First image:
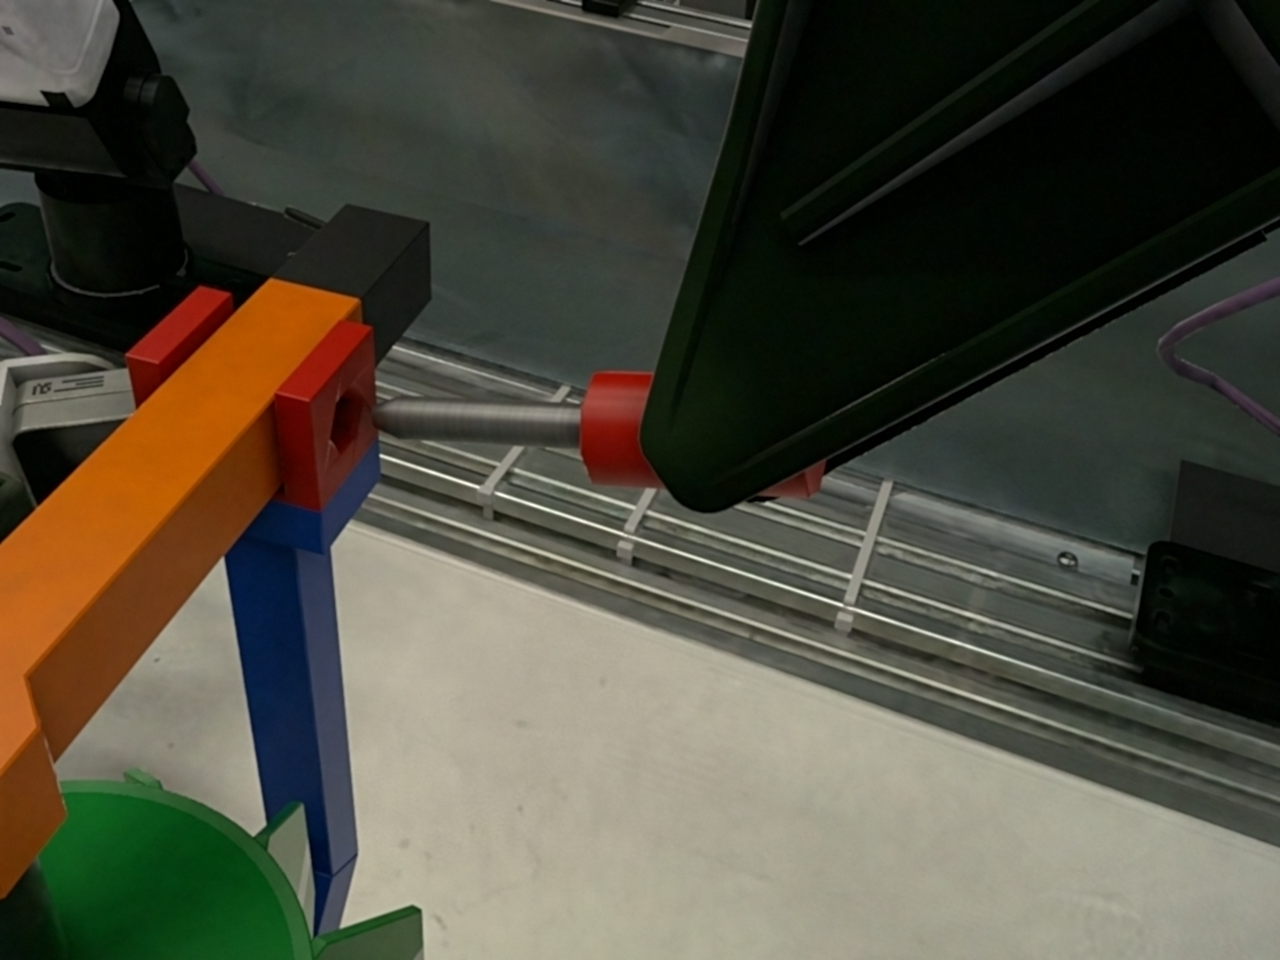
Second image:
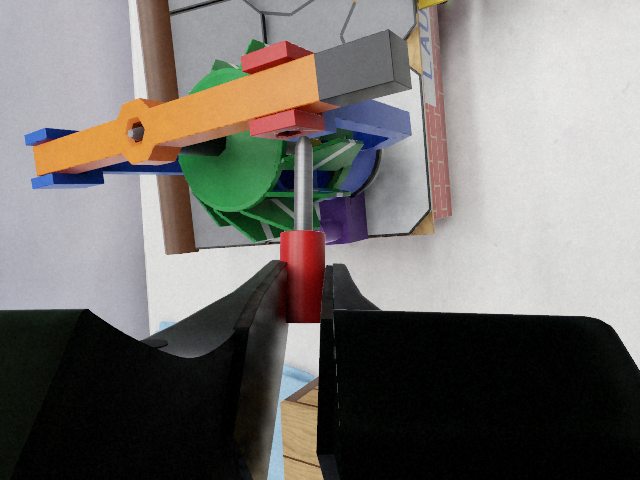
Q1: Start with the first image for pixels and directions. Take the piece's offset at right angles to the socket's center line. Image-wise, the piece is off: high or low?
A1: High

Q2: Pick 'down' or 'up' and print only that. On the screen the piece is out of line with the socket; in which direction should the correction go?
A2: down

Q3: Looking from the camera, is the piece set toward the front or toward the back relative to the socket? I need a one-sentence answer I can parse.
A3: It is set toward the back.

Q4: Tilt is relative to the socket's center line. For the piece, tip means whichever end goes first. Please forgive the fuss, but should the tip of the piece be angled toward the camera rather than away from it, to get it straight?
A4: Yes

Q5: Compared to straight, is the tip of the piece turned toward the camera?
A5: No

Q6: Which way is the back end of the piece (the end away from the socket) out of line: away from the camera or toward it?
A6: Toward it

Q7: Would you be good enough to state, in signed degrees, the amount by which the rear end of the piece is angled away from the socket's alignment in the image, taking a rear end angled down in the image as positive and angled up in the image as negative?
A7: -10°

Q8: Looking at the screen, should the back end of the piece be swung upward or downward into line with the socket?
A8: downward

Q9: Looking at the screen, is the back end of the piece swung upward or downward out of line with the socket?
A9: upward
